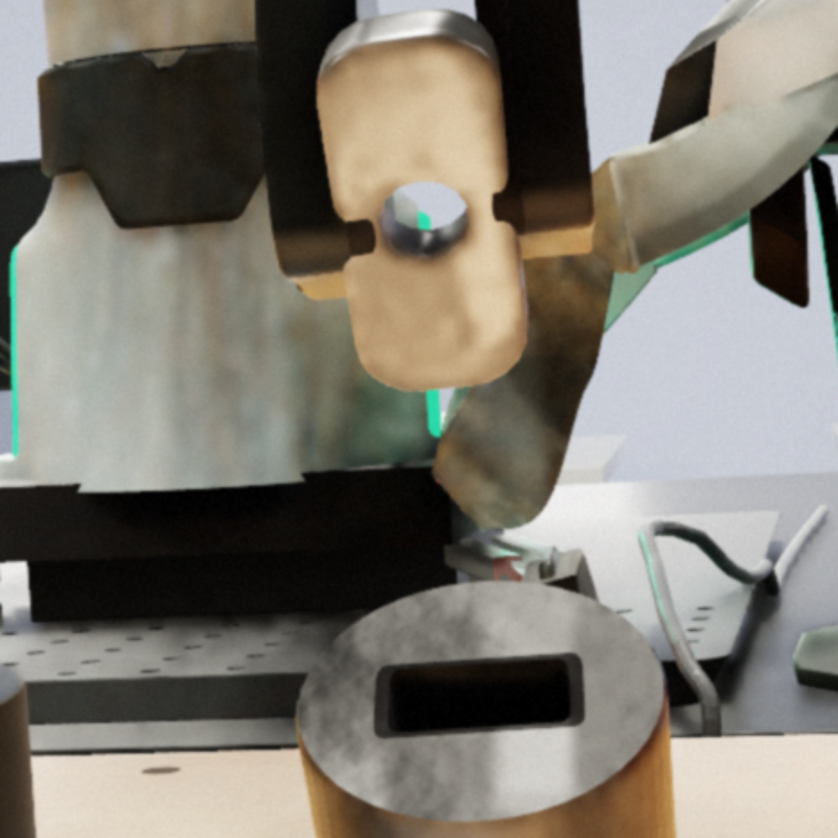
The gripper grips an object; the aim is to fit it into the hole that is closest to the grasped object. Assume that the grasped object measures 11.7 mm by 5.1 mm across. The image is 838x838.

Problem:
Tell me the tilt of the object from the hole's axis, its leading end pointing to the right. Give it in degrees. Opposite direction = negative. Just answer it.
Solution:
1
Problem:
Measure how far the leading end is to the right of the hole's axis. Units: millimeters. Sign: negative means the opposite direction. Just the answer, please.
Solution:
0.6
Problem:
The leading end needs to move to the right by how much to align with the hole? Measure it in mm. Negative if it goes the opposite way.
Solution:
-0.6
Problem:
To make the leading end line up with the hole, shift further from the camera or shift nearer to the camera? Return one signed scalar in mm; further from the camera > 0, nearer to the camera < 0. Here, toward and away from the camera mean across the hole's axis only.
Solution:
4.4
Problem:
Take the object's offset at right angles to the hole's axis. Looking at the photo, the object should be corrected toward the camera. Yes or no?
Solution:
No
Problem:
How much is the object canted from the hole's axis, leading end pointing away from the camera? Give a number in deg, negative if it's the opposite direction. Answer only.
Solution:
-6
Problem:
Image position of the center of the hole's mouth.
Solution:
(478, 695)
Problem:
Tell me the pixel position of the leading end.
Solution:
(448, 374)
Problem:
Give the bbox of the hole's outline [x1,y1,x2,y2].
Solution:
[387, 657, 570, 733]
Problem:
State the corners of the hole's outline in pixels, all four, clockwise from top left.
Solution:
(389, 669), (568, 657), (570, 721), (387, 733)
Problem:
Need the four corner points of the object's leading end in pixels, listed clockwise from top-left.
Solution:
(379, 364), (521, 349), (520, 384), (374, 399)
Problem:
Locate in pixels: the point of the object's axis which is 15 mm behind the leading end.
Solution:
(421, 174)
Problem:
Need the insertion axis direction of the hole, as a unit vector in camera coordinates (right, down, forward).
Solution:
[0.18, 0.75, 0.63]
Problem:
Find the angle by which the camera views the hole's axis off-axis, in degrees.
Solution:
49
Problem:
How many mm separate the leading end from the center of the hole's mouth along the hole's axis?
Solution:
33.4 mm
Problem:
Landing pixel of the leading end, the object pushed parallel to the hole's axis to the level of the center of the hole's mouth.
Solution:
(490, 731)
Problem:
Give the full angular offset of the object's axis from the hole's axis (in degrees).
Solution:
6
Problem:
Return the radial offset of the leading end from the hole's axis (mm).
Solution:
4.5
